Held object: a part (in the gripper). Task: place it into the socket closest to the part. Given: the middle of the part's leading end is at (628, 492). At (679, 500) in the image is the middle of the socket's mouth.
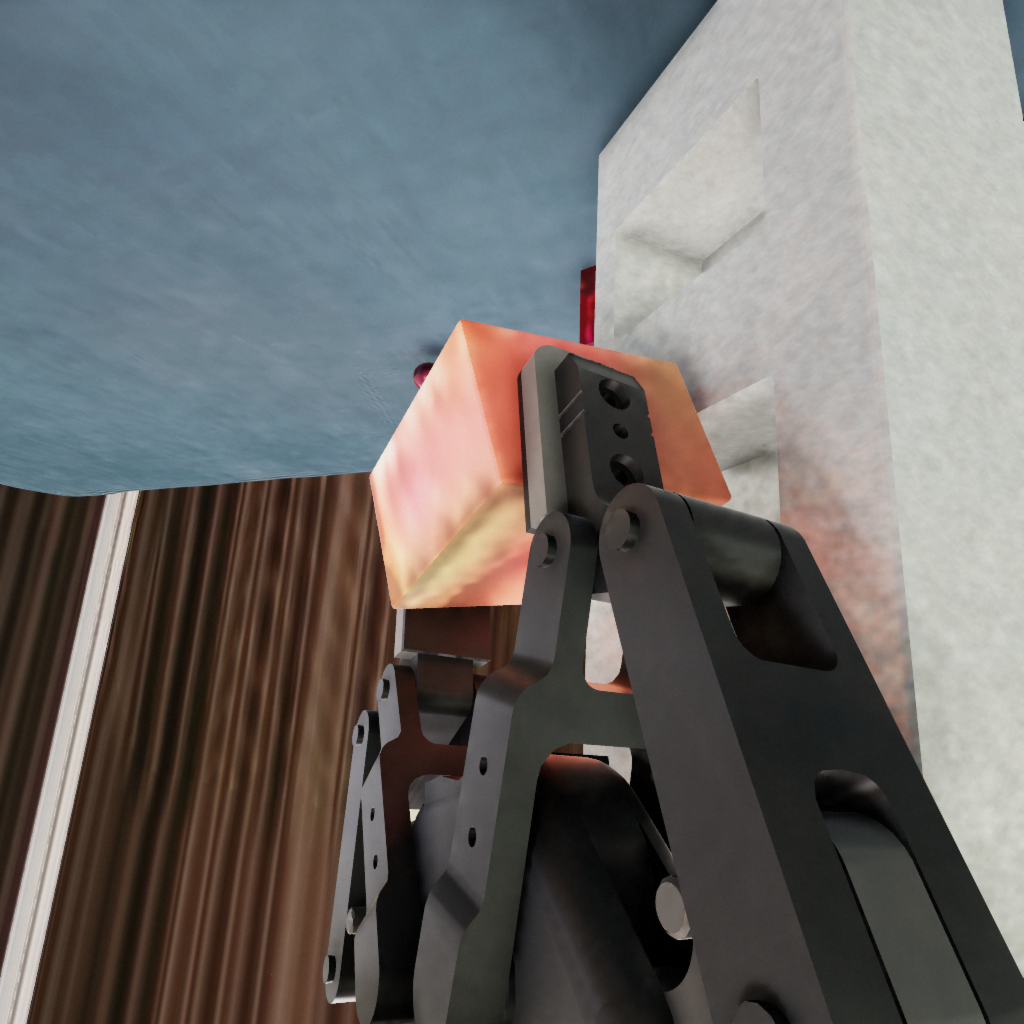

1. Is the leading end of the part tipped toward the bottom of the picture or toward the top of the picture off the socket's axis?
Up

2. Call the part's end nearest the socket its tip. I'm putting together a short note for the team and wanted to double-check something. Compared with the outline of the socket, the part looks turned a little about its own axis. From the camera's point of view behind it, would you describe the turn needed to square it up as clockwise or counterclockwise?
Clockwise

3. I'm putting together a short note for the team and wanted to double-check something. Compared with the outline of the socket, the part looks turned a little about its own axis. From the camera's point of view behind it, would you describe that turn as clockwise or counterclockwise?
Counterclockwise

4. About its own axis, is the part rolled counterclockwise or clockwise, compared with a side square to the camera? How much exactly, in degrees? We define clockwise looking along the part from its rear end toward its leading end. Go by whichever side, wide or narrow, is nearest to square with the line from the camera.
Counterclockwise, 32°

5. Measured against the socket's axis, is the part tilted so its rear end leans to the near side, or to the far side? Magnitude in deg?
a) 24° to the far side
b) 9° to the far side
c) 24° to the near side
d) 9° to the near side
d

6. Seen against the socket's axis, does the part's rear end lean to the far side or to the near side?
Near side

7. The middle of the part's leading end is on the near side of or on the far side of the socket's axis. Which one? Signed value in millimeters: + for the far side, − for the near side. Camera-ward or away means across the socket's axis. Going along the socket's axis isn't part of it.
13

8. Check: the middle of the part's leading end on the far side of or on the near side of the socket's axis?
Far side
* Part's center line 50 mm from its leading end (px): (449, 484)
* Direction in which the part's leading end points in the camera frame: [0.85, 0.02, 0.52]
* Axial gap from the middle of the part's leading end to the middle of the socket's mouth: 6 mm
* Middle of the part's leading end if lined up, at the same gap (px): (657, 496)
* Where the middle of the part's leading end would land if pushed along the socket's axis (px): (648, 496)
